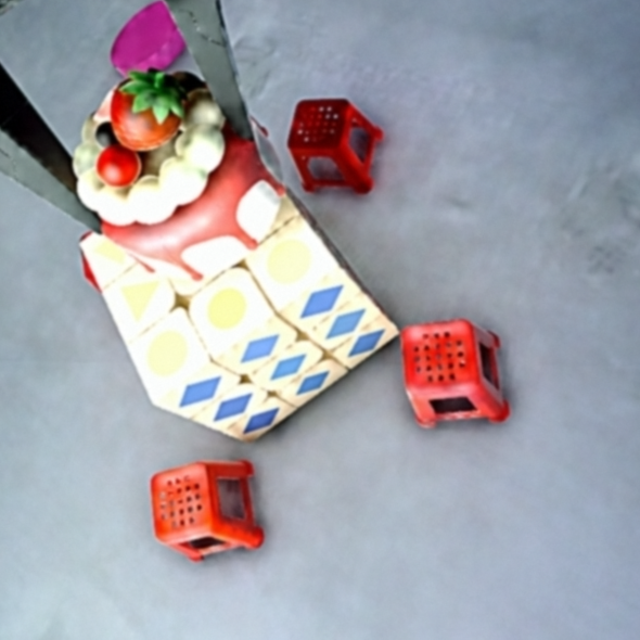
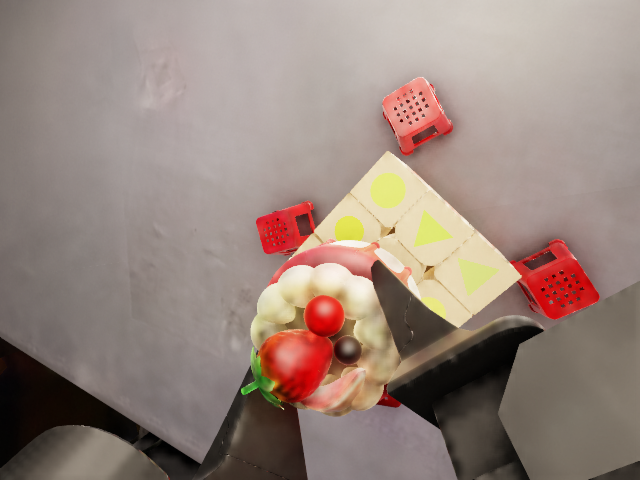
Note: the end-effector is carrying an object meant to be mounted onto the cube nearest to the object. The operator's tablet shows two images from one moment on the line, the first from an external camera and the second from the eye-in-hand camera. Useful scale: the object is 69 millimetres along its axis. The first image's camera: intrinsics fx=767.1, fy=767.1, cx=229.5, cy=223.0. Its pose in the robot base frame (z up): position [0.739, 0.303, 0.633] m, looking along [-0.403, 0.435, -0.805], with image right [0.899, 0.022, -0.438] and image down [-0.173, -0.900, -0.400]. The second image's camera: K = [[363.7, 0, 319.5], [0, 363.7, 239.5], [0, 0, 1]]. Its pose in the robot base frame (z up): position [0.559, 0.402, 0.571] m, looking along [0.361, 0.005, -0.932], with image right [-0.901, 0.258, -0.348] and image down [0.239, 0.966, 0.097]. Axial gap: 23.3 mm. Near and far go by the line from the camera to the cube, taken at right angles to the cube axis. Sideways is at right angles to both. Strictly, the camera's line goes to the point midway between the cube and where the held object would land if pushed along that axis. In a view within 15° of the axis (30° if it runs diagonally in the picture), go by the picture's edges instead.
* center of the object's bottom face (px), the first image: (203, 196)
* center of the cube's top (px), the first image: (195, 253)
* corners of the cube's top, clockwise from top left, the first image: (77, 243), (233, 119), (340, 266), (152, 406)
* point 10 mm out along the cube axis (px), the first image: (183, 244)
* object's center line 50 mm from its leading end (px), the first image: (131, 131)
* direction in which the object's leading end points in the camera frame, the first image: [0.44, 0.40, 0.80]
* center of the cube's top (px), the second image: (387, 271)
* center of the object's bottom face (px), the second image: (354, 310)
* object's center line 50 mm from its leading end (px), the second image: (317, 350)
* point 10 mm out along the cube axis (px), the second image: (384, 275)
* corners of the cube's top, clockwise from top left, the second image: (386, 148), (524, 276), (388, 386), (279, 267)
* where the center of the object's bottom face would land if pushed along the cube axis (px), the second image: (365, 298)
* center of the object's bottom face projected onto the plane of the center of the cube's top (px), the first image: (230, 220)

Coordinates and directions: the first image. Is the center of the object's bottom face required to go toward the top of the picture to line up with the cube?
no

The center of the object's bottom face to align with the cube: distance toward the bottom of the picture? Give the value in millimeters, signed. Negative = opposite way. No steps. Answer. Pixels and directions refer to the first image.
19.1

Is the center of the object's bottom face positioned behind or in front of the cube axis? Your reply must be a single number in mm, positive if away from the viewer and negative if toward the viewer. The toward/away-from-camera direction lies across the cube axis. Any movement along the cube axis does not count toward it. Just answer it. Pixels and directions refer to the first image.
-2.7

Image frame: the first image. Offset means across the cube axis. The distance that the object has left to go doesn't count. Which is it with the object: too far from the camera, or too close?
Too close to the camera, 2.7 mm.
